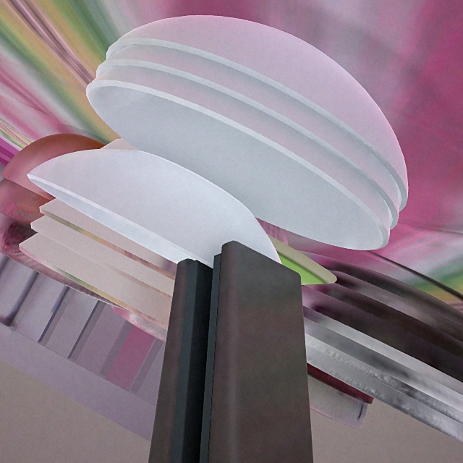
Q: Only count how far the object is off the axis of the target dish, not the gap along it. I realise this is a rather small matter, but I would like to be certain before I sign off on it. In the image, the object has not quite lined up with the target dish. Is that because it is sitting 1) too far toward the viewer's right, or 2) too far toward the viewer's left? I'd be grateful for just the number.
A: 2
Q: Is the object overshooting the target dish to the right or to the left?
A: left
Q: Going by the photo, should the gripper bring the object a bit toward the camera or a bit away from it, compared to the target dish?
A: A bit toward the camera, 22.5 mm.
